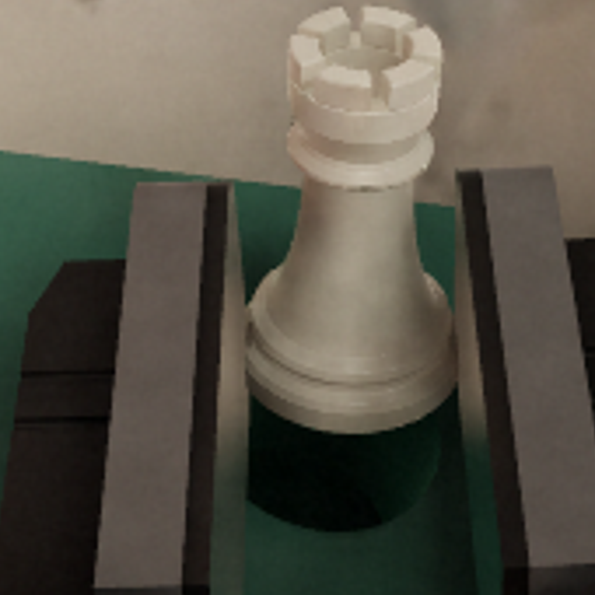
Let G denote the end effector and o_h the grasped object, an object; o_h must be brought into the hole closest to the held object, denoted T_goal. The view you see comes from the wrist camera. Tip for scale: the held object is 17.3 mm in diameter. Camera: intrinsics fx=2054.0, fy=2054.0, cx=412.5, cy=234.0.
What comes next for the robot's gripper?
Tilt the object's tail end 13° to the right and 10° nearer to the camera, pivoting on its leading end. Move the object 2.6 mm nearer to the camera. Then push it straight in.
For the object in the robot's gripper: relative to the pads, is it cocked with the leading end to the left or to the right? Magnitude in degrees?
Left, 4°
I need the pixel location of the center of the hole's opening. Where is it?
(323, 428)
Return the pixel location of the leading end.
(348, 363)
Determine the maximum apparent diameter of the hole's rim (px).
240 px
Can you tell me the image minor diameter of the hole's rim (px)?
193 px
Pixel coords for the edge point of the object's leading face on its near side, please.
(316, 436)
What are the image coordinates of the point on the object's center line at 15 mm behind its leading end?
(357, 206)
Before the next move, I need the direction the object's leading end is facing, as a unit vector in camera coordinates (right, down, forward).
[-0.06, 0.79, 0.60]
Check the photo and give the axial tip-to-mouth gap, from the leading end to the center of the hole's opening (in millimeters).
5.4 mm
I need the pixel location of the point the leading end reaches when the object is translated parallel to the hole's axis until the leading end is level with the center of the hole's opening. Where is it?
(333, 403)
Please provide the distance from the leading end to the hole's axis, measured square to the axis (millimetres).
2.6 mm
